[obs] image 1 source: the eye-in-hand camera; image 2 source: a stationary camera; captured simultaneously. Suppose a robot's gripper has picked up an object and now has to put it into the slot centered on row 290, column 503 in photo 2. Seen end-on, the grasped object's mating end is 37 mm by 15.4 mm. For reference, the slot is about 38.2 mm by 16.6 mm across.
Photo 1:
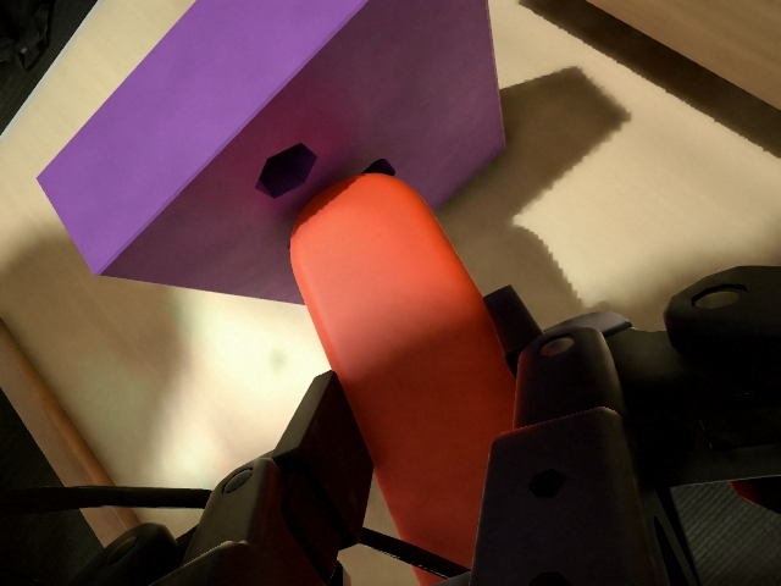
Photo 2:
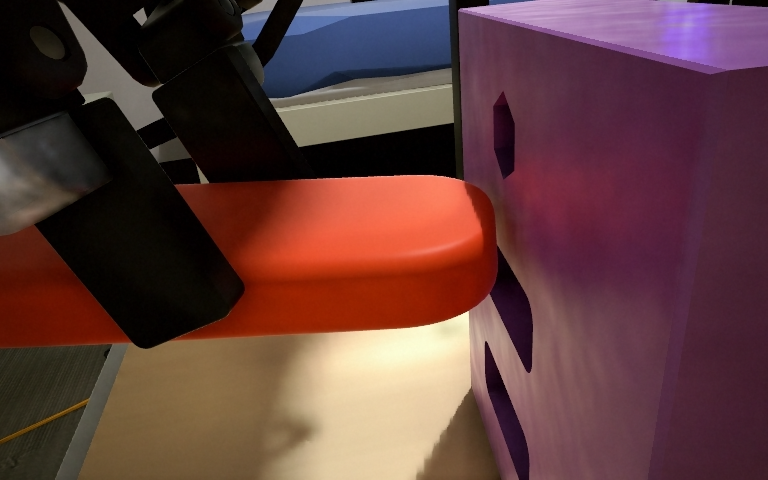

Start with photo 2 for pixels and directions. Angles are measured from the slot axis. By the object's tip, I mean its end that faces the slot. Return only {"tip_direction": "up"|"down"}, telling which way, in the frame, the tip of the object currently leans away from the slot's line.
{"tip_direction": "down"}
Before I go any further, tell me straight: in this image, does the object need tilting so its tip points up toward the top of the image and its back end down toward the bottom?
Yes
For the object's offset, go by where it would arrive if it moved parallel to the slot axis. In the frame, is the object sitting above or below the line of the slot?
Above
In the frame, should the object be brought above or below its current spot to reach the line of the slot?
Below
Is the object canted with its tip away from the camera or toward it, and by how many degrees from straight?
Tip toward the camera, 12°
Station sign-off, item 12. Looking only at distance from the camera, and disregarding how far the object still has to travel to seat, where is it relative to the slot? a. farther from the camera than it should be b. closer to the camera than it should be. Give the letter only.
b
